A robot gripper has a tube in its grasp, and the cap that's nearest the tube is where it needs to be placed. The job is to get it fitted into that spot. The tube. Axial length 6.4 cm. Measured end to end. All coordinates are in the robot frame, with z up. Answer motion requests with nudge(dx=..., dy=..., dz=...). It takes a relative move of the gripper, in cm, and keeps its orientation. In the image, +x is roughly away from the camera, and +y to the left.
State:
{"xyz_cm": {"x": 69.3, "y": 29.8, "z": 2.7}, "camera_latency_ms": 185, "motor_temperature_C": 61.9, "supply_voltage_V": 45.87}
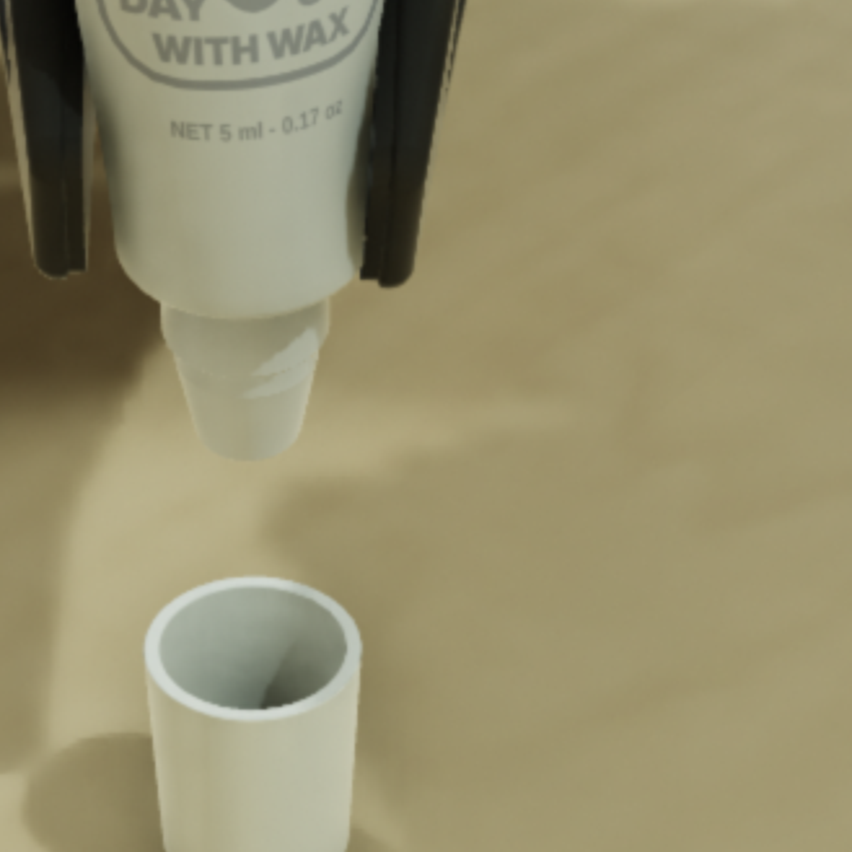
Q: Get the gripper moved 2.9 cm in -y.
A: nudge(dx=0.0, dy=-2.9, dz=0.0)
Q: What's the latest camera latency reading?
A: 185 ms
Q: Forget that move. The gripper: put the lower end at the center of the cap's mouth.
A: nudge(dx=-0.2, dy=0.0, dz=-1.7)
